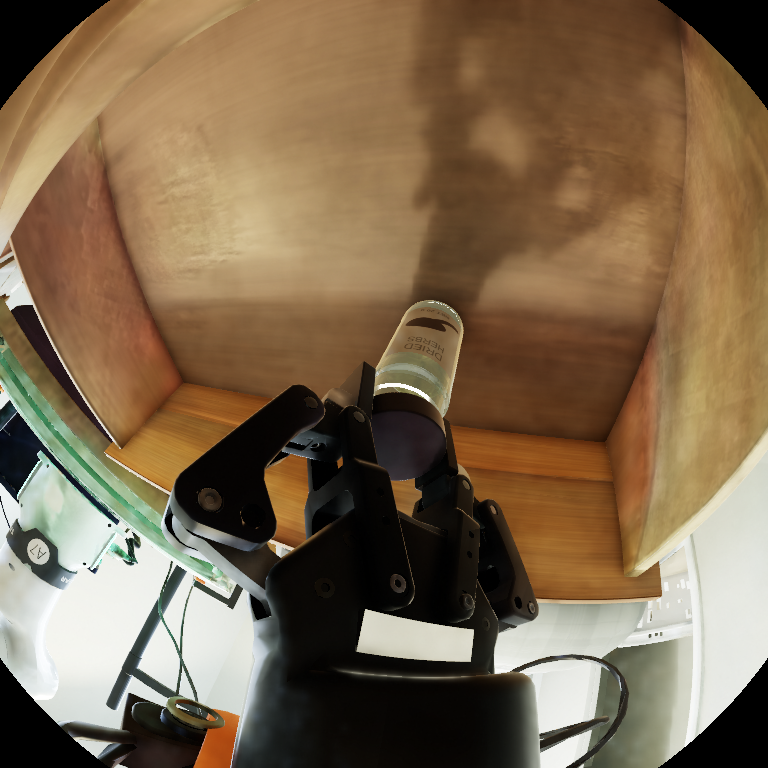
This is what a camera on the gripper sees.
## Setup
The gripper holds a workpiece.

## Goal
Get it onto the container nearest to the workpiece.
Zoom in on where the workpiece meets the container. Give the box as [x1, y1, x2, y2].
[320, 340, 500, 520]
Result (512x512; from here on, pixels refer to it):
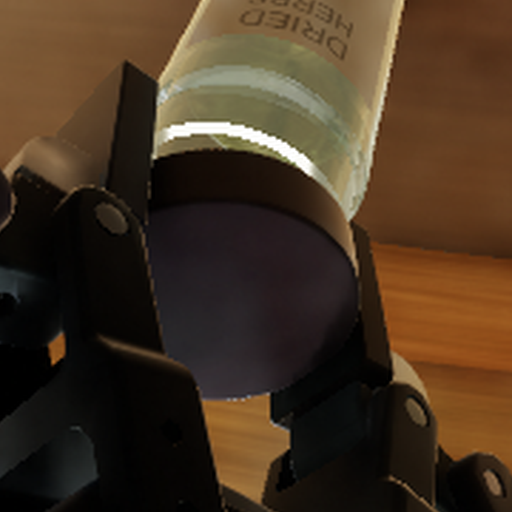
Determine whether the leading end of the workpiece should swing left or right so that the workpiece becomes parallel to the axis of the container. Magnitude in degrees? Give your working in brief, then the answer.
Leading end at (215, 258)
10 mm back along its center line: (215, 302)
If it were straight, that would be at (198, 305)
The difference has a component of 15.4 px right
At about 6.55 px/mm, that's 15.4 / 6.55 = 2.4 mm
Its back end leans asin(2.4 / 10) = 14° that way, so its leading end points left
Final answer: right, 14°
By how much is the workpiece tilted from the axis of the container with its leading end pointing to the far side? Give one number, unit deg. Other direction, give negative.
9
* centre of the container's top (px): (230, 214)
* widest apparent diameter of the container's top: 229 px
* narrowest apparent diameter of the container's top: 156 px
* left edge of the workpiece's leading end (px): (80, 231)
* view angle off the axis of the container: 47°
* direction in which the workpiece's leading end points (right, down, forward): [0.03, -0.57, 0.82]
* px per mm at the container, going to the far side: 4.1
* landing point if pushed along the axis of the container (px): (229, 221)
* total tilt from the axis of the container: 16°
